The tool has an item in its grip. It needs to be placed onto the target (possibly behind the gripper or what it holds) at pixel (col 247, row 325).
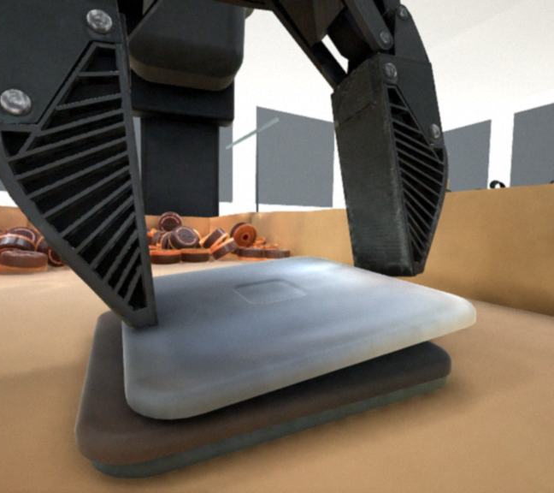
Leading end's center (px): (269, 300)
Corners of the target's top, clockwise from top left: (100, 305), (297, 289), (473, 355), (64, 452)
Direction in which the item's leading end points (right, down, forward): [0.05, 0.99, 0.16]
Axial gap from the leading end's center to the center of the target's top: 6.3 mm
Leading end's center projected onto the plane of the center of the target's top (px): (269, 323)
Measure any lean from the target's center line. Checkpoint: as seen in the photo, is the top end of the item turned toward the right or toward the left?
left
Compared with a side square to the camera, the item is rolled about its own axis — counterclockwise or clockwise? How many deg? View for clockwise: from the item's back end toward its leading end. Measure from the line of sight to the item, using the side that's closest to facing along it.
Counterclockwise, 24.4°
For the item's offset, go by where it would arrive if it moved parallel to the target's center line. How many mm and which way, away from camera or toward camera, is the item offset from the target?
2.1 mm away from the camera.
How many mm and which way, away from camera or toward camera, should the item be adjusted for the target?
2.1 mm toward the camera.
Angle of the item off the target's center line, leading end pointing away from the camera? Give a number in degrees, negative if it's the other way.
5.7
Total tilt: 6.7°
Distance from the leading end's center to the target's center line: 6.4 mm
